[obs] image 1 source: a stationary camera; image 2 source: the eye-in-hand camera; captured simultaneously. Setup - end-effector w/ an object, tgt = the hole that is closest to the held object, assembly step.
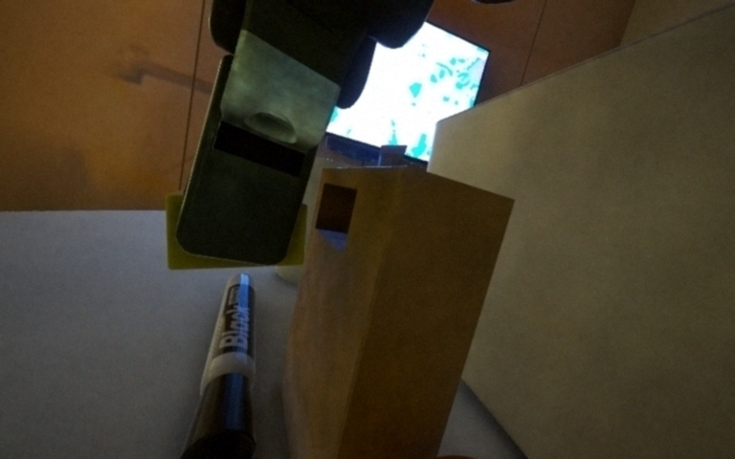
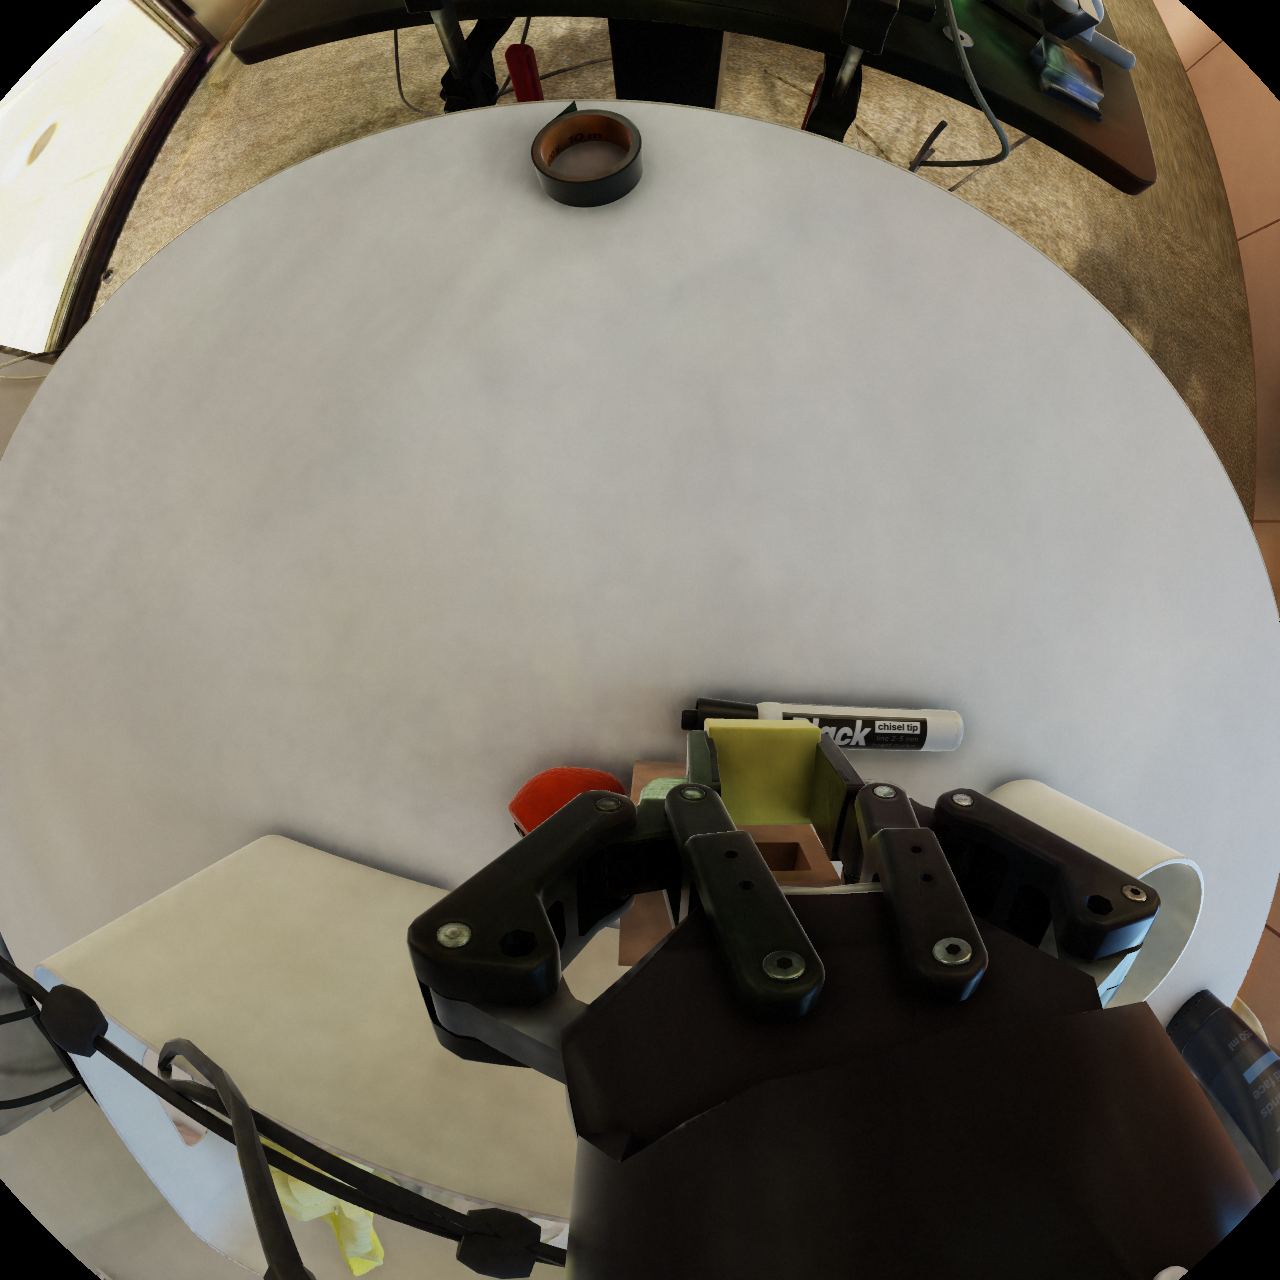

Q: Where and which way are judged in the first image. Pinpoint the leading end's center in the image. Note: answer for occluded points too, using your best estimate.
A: (295, 223)
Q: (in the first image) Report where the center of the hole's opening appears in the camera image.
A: (332, 212)
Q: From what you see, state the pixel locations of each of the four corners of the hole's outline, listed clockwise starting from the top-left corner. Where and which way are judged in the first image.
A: (324, 182), (357, 188), (343, 254), (315, 228)
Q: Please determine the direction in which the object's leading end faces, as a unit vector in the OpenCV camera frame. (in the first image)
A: [0.90, 0.02, 0.44]
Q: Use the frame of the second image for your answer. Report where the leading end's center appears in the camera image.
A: (755, 816)
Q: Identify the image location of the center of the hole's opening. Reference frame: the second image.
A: (750, 856)
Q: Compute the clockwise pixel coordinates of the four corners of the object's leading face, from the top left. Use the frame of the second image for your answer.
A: (699, 808), (800, 808), (813, 824), (703, 825)
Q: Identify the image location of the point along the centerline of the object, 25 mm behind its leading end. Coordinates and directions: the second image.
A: (760, 734)
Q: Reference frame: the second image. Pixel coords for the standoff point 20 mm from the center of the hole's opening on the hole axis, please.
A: (758, 794)
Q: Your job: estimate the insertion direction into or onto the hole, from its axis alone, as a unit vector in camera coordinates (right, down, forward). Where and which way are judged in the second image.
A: [-0.05, 0.99, 0.14]
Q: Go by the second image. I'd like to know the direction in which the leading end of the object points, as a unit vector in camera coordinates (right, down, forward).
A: [-0.03, 1.00, 0.02]
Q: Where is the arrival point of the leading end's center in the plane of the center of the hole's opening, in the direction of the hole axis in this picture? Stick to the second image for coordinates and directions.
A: (751, 847)
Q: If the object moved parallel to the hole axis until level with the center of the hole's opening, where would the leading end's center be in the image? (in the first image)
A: (327, 228)
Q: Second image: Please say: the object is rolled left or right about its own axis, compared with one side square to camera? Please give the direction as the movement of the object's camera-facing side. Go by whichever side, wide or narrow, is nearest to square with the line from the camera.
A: right
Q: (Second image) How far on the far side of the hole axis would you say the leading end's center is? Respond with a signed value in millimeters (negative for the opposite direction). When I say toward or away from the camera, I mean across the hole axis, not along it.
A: 6
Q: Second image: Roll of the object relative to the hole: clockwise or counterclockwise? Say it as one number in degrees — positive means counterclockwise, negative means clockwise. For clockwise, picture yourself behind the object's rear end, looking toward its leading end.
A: 0
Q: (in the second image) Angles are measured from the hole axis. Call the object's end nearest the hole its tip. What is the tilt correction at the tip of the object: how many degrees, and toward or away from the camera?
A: 7° away from the camera
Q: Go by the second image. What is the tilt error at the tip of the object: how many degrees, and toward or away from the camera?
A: 7° toward the camera
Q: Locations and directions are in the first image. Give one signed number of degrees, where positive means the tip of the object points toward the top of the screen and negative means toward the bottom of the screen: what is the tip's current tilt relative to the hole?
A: 7
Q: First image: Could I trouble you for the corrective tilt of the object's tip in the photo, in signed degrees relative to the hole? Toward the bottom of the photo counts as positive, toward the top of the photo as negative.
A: +7°
